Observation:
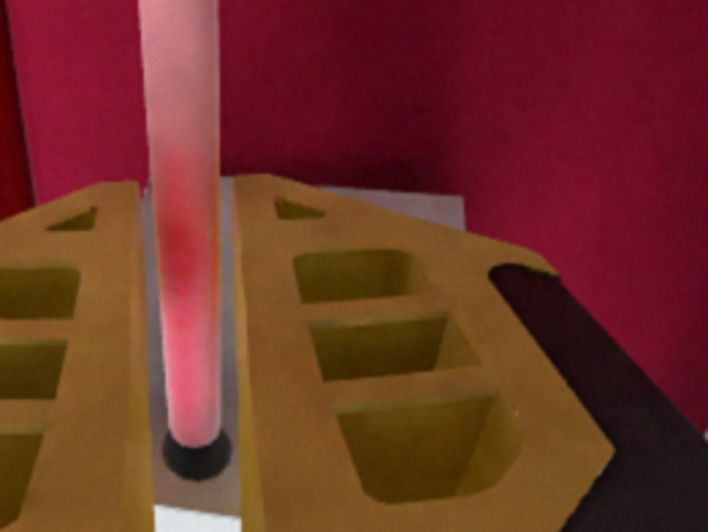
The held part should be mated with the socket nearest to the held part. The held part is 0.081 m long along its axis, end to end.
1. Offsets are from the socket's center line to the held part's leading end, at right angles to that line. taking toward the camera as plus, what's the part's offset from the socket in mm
-2.4 mm
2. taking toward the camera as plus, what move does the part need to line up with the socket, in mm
+2.4 mm
